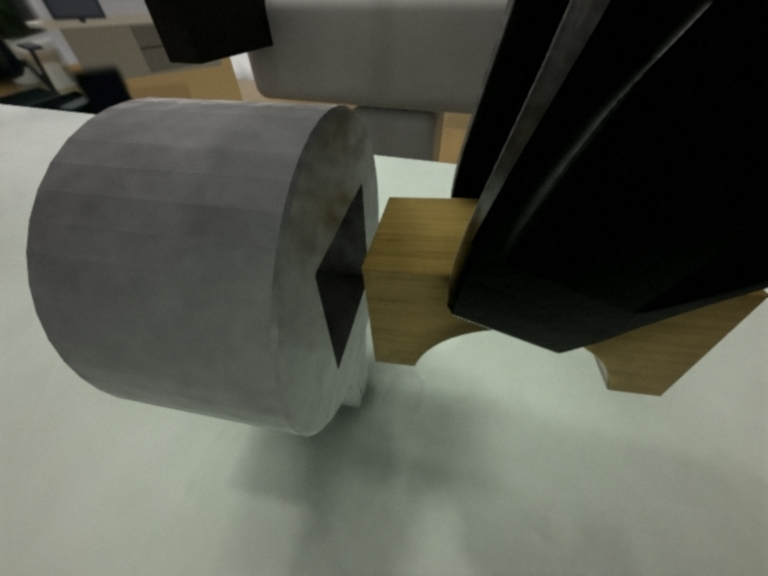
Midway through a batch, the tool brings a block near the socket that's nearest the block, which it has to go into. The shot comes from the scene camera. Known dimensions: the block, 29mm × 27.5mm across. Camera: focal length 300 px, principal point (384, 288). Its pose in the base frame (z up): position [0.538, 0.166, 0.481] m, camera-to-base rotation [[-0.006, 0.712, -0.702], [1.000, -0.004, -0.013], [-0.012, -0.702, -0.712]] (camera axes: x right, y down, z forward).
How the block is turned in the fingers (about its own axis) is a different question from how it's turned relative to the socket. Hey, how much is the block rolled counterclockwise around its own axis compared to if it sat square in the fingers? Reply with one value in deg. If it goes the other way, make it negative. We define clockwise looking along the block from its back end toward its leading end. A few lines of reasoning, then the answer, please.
Across its leading end, its midline runs from (377, 226) to (385, 317)
Square in the fingers, that would run from (377, 228) to (386, 315)
So it's rolled about 2° clockwise
=> -2
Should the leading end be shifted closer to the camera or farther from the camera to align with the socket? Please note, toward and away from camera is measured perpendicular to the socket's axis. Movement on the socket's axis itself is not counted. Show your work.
Leading end at (382, 277), socket at (350, 276)
Gap along the axis ≈ 7.1 mm
Pushed straight in, it lands at (353, 274)
Its miss has a component of 3.0 px farther from the camera
Scale that way ≈ 1.06 px/mm
Offset = 3.0 / 1.06 = 2.8 mm
=> Closer
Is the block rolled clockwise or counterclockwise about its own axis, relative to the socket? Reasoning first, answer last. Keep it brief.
Across its leading end, its midline runs from (377, 226) to (385, 317)
Matched to the socket, that would run from (376, 228) to (386, 314)
So it's rolled about 4° clockwise
=> Clockwise
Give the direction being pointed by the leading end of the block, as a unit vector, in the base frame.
[-0.17, -0.98, -0.06]
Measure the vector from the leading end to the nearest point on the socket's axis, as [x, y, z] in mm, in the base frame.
[2.4, -0.4, 1.5]
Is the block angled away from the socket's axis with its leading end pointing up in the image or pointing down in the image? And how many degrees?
Down, 3°
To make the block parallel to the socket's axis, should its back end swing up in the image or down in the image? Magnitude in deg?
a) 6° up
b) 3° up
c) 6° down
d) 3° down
d
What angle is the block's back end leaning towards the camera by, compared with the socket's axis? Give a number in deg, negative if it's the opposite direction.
2
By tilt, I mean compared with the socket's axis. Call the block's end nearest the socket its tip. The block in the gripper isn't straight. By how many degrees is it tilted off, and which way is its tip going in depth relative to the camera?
2°, tip away from the camera
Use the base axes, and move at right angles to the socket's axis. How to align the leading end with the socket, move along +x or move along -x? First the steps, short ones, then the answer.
Move down in the image ≈ 0.6 mm, along [0.69, -0.13, -0.72]
Move farther from the camera ≈ -2.8 mm, along [-0.70, 0.13, -0.70]
x: 0.6 × 0.69 + -2.8 × -0.7 = 2.4 mm
=> +x
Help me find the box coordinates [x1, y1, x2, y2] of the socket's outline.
[314, 181, 368, 370]
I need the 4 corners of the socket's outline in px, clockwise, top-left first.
(362, 181), (368, 276), (338, 370), (314, 274)
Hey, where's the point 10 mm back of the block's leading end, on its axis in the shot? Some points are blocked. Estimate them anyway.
(424, 280)
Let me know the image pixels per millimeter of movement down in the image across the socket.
4.3
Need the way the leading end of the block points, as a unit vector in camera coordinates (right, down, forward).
[-0.98, -0.08, 0.18]
